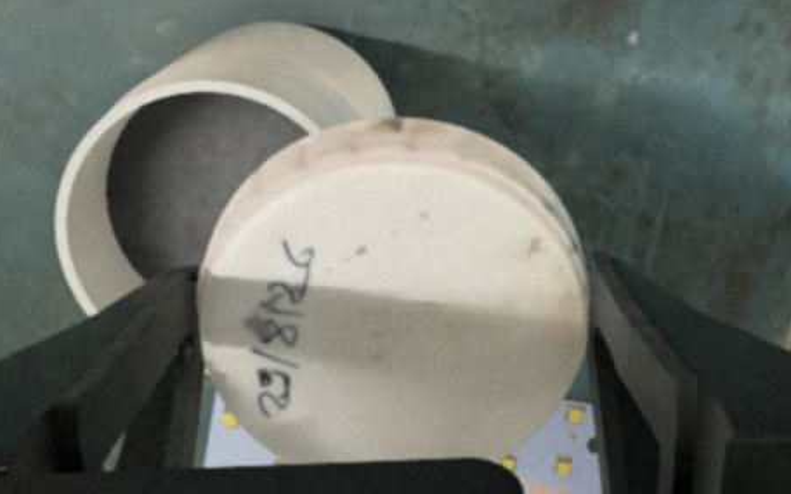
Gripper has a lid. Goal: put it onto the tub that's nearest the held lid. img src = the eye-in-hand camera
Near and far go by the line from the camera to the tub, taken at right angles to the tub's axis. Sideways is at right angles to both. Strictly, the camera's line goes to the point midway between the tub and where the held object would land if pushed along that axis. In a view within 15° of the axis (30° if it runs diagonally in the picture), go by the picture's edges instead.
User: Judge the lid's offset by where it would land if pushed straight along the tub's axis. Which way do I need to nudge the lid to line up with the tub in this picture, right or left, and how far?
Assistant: Left, 32.2 mm
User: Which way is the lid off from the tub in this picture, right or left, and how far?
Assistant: Right, 32.2 mm
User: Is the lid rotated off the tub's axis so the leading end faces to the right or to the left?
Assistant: left
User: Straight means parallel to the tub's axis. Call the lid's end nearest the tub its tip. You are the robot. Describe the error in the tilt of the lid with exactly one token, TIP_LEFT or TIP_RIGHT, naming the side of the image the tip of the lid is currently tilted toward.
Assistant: TIP_LEFT
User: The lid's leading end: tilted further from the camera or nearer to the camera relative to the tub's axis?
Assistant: nearer
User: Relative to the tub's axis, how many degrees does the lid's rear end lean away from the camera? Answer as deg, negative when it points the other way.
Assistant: +10
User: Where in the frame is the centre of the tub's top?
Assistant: (210, 232)
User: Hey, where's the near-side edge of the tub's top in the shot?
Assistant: (274, 94)
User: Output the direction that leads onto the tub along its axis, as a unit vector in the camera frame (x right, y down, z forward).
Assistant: [-0.01, -0.18, 0.98]
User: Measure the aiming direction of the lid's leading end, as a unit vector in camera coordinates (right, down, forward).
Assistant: [-0.07, -0.39, 0.92]
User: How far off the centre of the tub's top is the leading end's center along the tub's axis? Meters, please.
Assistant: 0.0079 m
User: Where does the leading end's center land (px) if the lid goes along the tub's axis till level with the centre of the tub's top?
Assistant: (400, 269)
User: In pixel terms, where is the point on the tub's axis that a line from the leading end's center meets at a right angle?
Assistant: (199, 246)
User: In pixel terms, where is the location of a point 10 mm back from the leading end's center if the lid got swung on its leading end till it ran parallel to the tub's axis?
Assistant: (391, 306)
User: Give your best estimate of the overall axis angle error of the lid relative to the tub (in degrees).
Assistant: 13°
